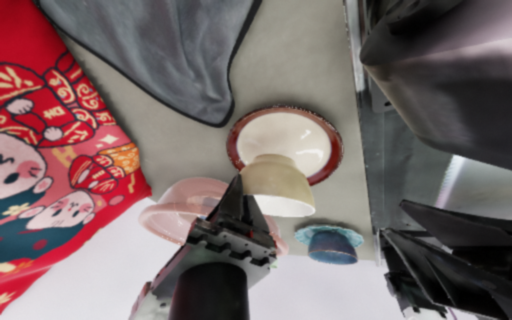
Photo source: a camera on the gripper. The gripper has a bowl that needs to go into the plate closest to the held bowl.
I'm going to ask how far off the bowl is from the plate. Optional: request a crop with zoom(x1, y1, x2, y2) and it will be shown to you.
zoom(180, 20, 400, 240)
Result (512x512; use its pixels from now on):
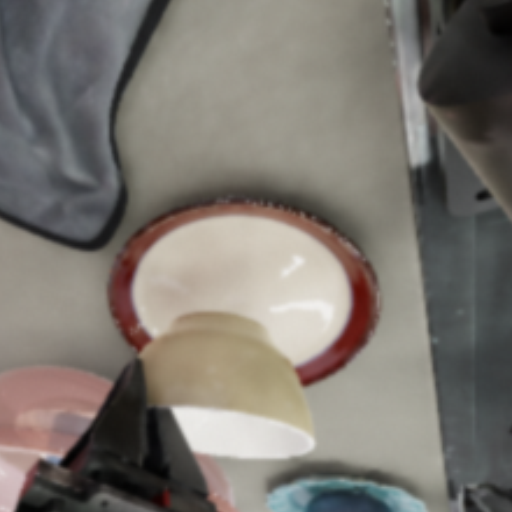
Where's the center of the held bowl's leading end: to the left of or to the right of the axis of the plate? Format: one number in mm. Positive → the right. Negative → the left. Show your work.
Leading end at (218, 337), plate at (234, 322)
Gap along the axis ≈ 38.7 mm
Pushed straight in, it lands at (223, 298)
Its miss has a component of 13.4 px to the left
Scale that way ≈ 1.32 px/mm
Offset = 13.4 / 1.32 = 10.2 mm
Answer: -10.2
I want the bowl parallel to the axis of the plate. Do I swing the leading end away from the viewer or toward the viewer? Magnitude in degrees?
15° away
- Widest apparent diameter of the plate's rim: 263 px
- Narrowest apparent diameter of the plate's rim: 187 px
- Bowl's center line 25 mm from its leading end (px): (214, 372)
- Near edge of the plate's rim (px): (251, 205)
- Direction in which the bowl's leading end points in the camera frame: [0.14, -0.88, 0.46]
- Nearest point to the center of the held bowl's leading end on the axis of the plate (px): (230, 360)
